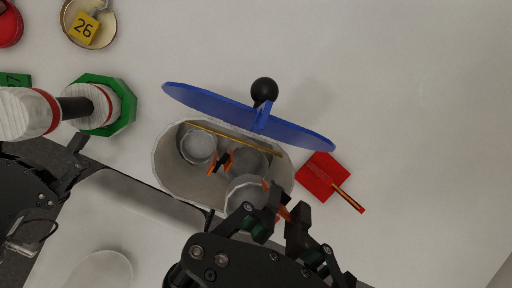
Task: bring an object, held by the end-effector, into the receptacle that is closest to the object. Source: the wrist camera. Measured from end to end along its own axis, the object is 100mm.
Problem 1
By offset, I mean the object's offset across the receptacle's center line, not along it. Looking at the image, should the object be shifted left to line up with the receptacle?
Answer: No
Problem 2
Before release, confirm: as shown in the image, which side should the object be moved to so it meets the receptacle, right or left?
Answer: Right
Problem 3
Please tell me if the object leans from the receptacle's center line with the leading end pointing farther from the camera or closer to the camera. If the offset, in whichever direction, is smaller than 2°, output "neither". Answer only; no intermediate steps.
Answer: Farther
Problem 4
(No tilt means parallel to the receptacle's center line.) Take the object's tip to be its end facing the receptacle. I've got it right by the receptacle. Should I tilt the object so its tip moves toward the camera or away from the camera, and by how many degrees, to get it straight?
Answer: Tip toward the camera, 7°
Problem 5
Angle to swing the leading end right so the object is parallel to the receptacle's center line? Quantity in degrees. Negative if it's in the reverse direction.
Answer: 0
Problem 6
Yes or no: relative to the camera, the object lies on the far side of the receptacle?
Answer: Yes
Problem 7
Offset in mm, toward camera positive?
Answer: -4.7 mm
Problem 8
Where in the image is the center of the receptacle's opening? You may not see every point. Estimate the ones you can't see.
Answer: (246, 167)
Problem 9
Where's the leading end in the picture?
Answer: (248, 196)
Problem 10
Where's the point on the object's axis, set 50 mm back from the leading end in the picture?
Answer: (252, 214)
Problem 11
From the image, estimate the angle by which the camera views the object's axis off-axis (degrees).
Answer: 16°
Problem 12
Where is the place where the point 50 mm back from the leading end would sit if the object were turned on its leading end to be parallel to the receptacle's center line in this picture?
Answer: (254, 221)
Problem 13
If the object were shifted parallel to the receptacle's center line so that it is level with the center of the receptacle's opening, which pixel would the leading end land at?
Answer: (243, 171)
